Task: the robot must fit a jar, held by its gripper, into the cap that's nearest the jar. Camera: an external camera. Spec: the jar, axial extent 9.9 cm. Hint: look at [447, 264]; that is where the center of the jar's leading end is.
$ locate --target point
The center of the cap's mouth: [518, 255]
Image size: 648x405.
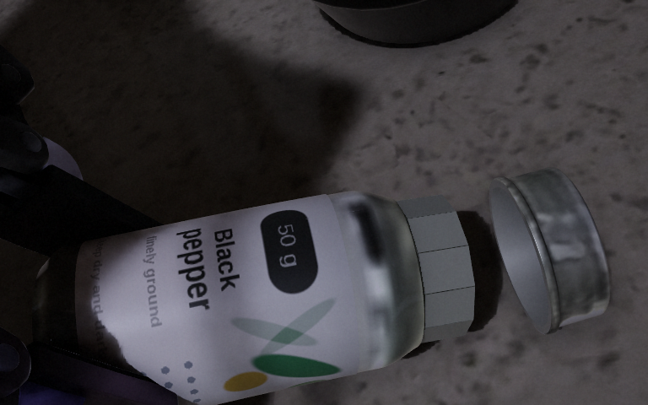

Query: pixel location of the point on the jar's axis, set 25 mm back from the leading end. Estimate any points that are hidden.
[353, 279]
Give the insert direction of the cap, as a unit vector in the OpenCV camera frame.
[0.96, -0.28, -0.01]
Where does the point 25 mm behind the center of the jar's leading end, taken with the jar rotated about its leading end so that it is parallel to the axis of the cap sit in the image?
[354, 290]
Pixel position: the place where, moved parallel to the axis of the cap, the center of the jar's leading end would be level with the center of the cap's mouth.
[518, 243]
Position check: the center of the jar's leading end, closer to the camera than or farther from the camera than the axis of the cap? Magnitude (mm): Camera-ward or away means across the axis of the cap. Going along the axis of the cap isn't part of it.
4.1 mm closer
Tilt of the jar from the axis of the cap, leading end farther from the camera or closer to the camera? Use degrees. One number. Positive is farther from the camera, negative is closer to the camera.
10
